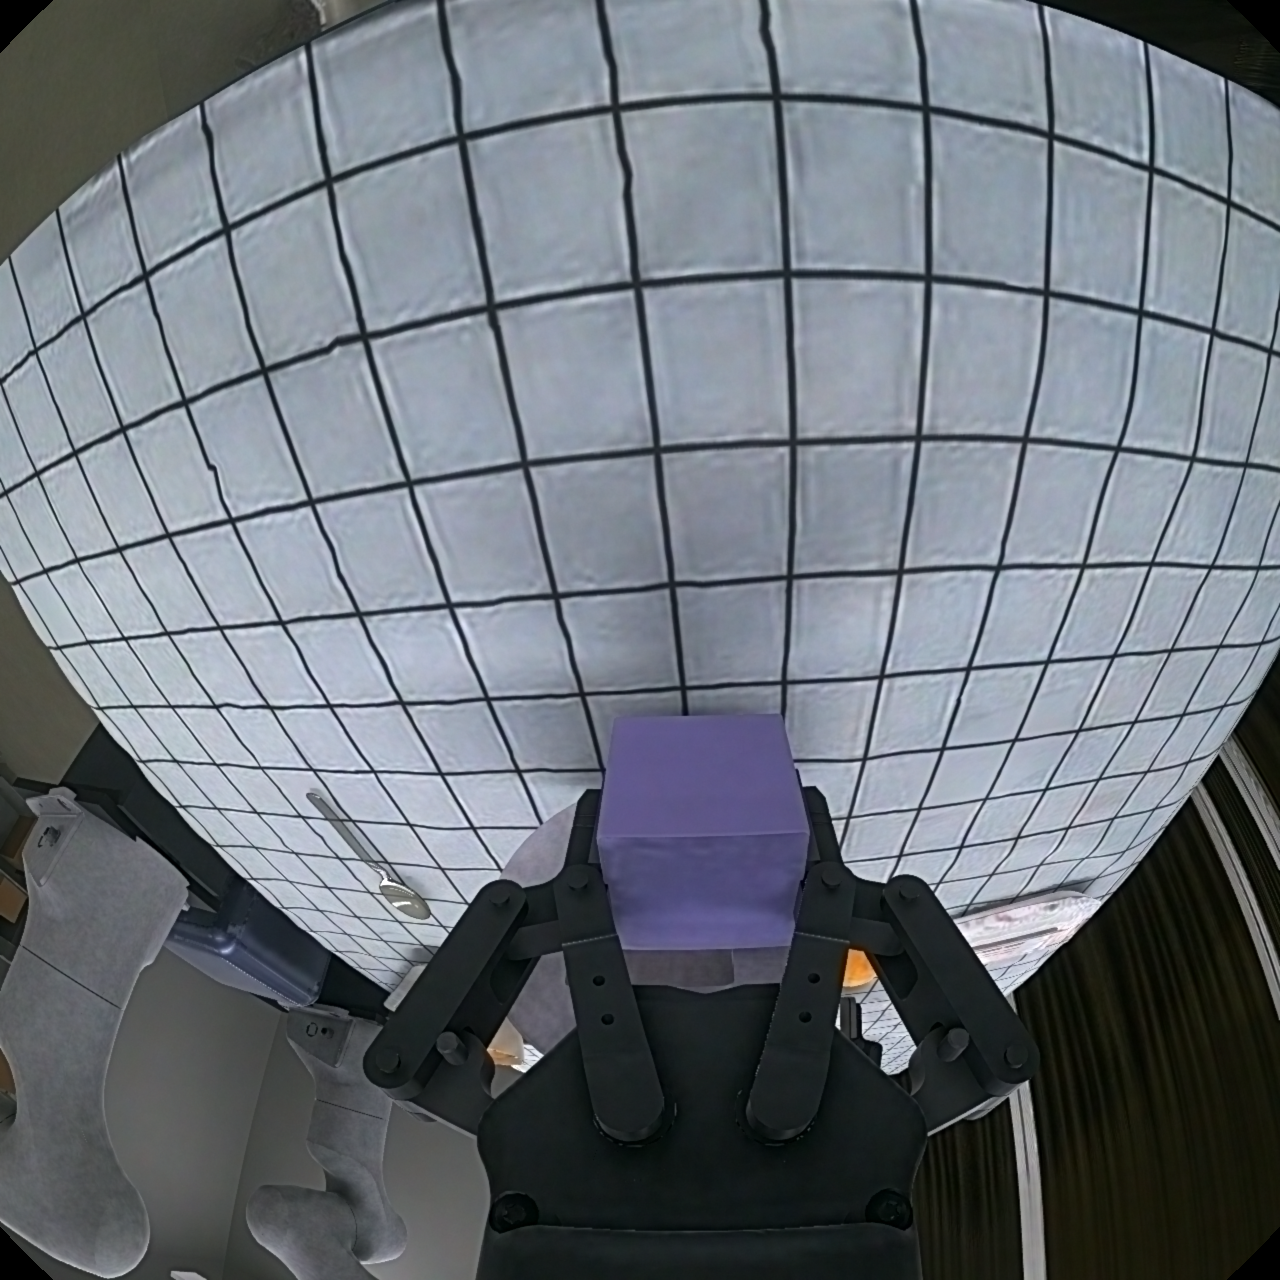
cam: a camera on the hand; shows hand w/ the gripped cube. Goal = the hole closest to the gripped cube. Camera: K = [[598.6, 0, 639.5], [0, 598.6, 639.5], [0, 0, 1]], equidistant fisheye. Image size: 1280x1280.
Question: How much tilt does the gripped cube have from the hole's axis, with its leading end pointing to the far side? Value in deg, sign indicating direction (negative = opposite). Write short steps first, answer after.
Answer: Leading end at (702, 888)
50 mm back along its center line: (704, 766)
If it were straight, that would be at (692, 797)
The difference has a component of 30.0 px to the far side
At about 3.23 px/mm, that's 30.0 / 3.23 = 9.3 mm
Its tail end leans asin(9.3 / 50) = 11° that way, so its leading end points to the near side
Final answer: -11

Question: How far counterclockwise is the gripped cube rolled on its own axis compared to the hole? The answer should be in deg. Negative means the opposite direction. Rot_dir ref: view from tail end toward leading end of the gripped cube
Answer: 1

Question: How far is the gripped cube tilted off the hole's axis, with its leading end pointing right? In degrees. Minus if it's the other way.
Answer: -6

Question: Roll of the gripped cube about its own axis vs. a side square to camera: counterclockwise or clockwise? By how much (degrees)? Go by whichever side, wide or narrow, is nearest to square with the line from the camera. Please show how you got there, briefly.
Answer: Across its leading end, its midline runs from (620, 888) to (784, 885)
Square to the camera, that would run from (620, 886) to (784, 887)
So it's rolled about 2° counterclockwise
Final answer: 2° counterclockwise
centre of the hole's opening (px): (650, 917)
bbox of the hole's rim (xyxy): [564, 850, 734, 985]
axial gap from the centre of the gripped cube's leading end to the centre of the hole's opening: 15.7 mm
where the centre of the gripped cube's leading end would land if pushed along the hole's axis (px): (704, 909)
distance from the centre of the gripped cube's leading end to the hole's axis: 18.0 mm
